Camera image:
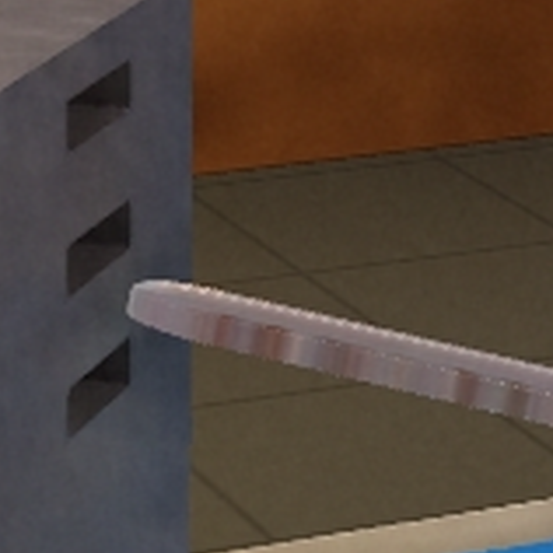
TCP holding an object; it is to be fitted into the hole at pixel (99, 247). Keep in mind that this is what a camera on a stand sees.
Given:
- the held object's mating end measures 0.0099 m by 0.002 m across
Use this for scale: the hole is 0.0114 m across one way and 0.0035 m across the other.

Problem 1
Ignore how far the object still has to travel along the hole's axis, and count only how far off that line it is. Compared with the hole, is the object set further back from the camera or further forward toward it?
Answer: Further back

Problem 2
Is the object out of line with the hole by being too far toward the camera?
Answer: No

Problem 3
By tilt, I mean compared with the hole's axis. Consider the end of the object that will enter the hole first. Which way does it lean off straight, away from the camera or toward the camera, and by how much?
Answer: Toward the camera, 9.4°

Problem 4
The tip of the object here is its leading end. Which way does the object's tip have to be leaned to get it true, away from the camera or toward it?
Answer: Away

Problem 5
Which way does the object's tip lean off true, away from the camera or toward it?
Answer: Toward

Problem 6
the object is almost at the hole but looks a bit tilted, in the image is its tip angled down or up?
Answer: its tip is angled up.

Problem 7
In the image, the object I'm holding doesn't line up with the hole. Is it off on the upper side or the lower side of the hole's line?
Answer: lower

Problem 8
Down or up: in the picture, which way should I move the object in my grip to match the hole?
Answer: up

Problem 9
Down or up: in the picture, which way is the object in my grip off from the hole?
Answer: down
